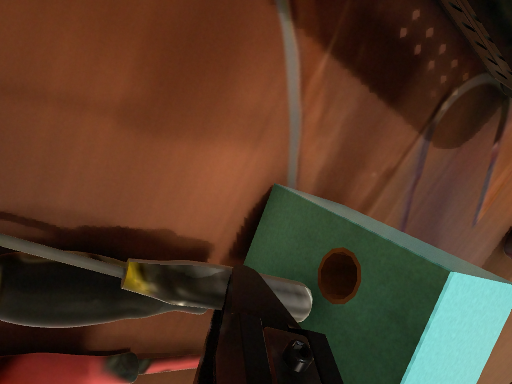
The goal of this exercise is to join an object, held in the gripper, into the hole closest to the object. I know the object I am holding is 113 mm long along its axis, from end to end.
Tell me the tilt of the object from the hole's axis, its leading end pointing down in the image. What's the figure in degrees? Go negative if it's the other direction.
5
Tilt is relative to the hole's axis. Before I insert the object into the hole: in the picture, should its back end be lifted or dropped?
Dropped
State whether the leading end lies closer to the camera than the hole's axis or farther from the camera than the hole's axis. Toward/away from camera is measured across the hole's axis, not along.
Farther
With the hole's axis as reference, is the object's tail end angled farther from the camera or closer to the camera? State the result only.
Farther
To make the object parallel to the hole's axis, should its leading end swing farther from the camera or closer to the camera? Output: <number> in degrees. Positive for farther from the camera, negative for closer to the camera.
12
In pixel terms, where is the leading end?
[304, 303]
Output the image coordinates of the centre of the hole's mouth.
[338, 275]
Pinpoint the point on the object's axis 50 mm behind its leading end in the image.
[147, 272]
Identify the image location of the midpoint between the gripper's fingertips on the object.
[235, 278]
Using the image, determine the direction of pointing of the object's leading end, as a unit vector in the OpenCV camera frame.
[0.88, 0.28, 0.38]
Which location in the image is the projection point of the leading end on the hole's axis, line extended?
[320, 272]
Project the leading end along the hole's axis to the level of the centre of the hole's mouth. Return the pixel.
[323, 305]
